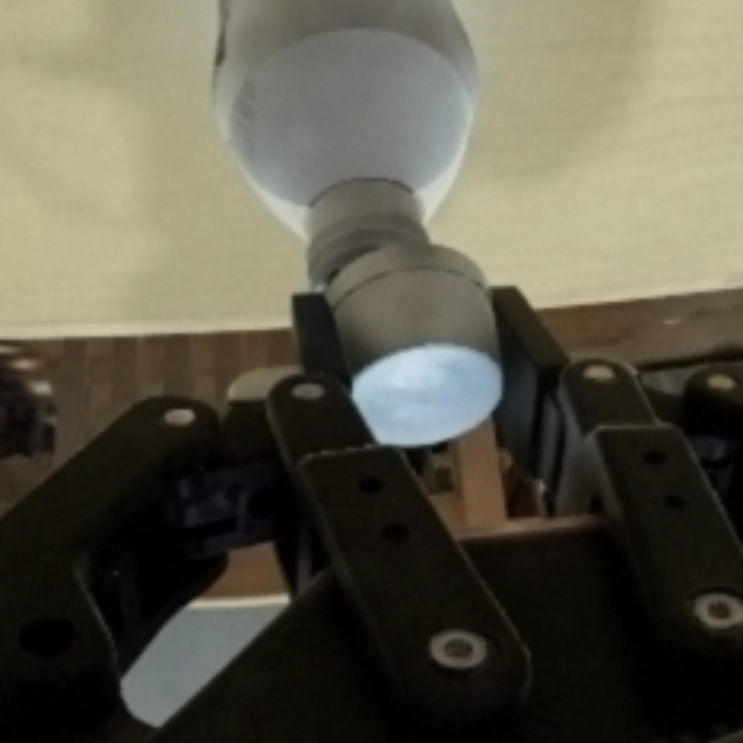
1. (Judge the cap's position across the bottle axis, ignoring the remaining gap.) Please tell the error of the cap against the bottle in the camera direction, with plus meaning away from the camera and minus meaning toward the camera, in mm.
-6 mm
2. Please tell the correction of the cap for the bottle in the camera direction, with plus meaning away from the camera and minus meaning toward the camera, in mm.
+6 mm
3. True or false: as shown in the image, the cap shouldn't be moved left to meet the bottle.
False
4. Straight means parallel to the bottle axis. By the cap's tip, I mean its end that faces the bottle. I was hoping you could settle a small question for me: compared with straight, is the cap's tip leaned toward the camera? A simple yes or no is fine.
No
